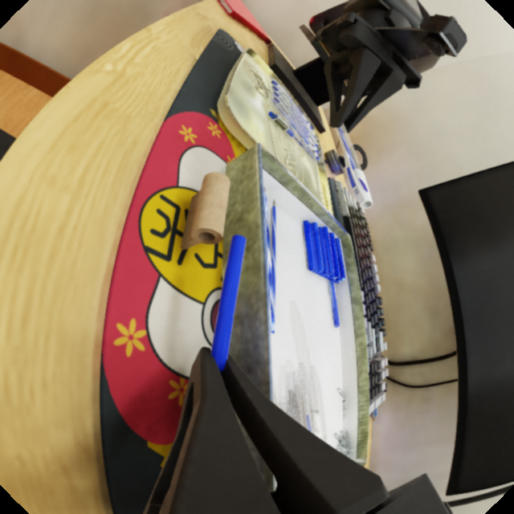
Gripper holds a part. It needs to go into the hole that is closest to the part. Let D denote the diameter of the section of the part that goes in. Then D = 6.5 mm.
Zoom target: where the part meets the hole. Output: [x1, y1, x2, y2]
[150, 180, 310, 340]
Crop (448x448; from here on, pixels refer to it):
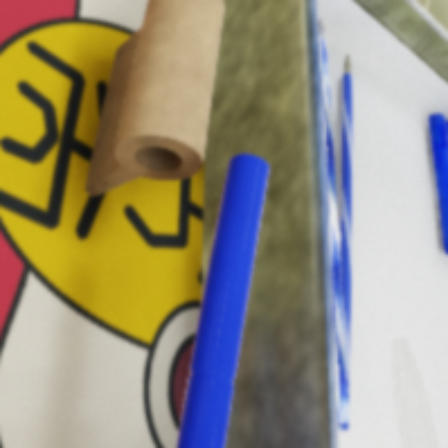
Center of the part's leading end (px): (249, 163)
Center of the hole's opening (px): (158, 159)
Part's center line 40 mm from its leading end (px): (204, 421)
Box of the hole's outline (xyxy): [134, 146, 182, 171]
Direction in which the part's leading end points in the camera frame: [0.13, -0.91, 0.39]
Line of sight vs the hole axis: 61°
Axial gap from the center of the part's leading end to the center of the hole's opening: 2.3 mm
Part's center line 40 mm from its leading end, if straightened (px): (229, 422)
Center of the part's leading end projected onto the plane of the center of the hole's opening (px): (250, 151)
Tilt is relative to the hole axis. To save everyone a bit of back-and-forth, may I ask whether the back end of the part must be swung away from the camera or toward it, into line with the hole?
Toward
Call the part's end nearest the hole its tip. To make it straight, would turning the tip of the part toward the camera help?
No
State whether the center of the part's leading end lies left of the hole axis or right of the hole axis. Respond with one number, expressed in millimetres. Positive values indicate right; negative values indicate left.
14.7
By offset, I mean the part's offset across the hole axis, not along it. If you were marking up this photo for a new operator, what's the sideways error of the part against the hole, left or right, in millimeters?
Right, 14.7 mm
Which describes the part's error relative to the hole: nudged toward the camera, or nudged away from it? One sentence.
It's nudged toward the camera.
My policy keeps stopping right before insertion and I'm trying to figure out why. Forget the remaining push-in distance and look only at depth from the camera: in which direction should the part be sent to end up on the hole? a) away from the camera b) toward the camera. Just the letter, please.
a
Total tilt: 6°
